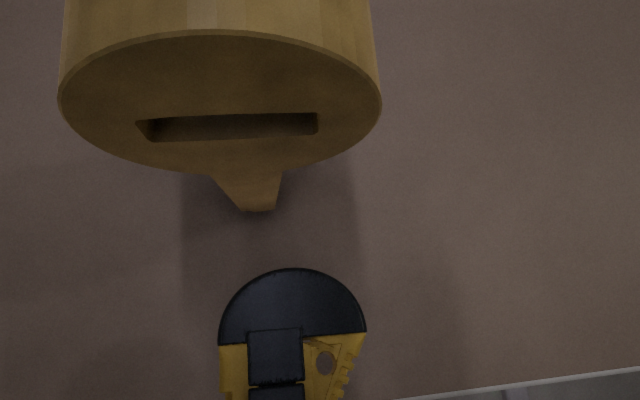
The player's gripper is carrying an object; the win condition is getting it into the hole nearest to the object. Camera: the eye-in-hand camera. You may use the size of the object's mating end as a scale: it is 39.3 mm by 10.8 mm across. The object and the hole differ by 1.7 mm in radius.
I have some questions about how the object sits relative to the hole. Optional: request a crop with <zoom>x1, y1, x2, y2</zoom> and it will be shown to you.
<zoom>30, 30, 400, 400</zoom>
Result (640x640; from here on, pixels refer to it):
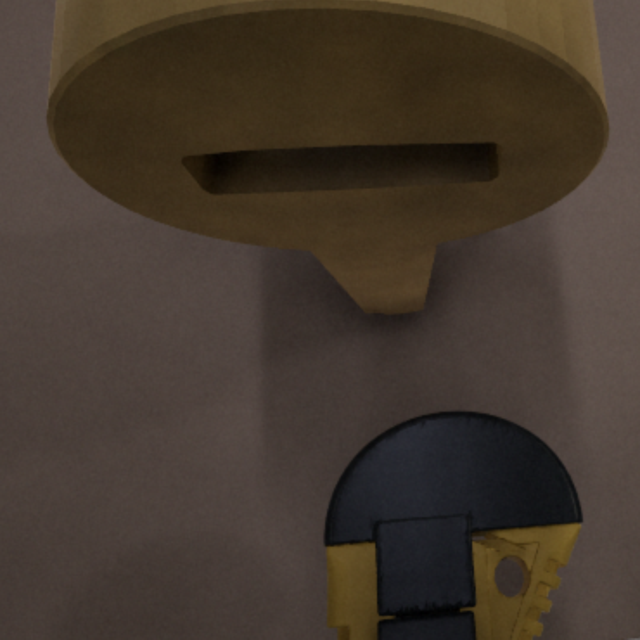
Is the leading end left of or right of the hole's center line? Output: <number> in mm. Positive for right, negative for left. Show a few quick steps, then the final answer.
Leading end at [447, 415], hole at [349, 168]
Gap along the axis ≈ 32.4 mm
Pushed straight in, it lands at [436, 230]
Its miss has a component of 82.9 px right
Scale that way ≈ 6.39 px/mm
Offset = 82.9 / 6.39 = 13.0 mm
Final answer: 13.0
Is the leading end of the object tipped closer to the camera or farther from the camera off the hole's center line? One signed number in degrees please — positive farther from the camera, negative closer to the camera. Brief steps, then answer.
If it were straight, the object would be seen about 84° from end-on
It's seen about 77° from end-on
Its rear end leans 84 - 77 = 7° closer to the camera, so its leading end points farther from the camera
Final answer: 7
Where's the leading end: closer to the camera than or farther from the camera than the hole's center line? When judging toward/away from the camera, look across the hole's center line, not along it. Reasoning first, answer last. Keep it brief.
Leading end at [447, 415], hole at [349, 168]
Gap along the axis ≈ 32.4 mm
Pushed straight in, it lands at [436, 230]
Its miss has a component of 63.8 px farther from the camera
Scale that way ≈ 2.42 px/mm
Offset = 63.8 / 2.42 = 26.4 mm
Final answer: farther
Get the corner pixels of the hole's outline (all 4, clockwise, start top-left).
[173, 153], [504, 138], [498, 182], [208, 196]
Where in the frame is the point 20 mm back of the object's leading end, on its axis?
[456, 543]
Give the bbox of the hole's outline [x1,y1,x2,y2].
[173, 138, 504, 196]
